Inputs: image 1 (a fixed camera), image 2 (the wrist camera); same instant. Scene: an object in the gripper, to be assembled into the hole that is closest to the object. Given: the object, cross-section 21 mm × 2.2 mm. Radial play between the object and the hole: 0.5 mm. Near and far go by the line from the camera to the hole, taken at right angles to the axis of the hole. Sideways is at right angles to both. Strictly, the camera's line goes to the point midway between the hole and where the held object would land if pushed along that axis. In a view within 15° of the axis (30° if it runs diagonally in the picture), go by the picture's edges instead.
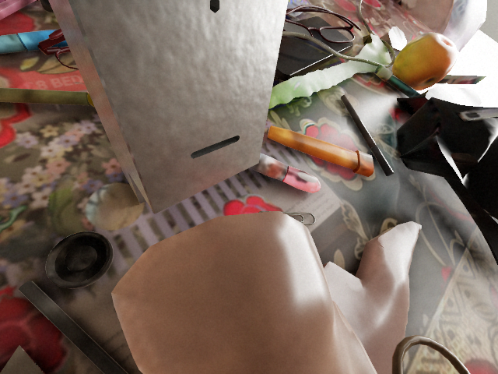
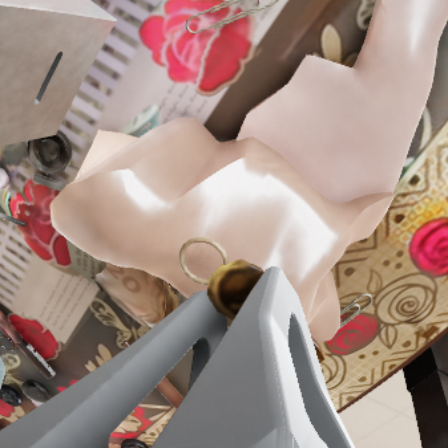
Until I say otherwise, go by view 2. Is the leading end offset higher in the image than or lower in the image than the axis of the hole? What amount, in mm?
lower, 9.2 mm
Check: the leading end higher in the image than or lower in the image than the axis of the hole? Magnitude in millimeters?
lower, 9.2 mm
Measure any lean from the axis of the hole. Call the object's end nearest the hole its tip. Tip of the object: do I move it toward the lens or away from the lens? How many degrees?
Away from the lens, 4°
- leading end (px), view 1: [397, 345]
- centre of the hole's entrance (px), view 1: [216, 146]
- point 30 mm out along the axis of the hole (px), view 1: [270, 197]
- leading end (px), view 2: [183, 244]
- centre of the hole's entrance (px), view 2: [47, 78]
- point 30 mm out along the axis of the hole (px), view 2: [105, 131]
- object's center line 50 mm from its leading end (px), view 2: [310, 350]
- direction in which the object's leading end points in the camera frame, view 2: [-0.76, -0.65, 0.09]
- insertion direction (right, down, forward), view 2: [-0.74, -0.65, 0.16]
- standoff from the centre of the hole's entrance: 72.1 mm
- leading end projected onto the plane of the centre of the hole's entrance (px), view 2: [29, 98]
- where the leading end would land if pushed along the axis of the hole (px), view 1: [197, 142]
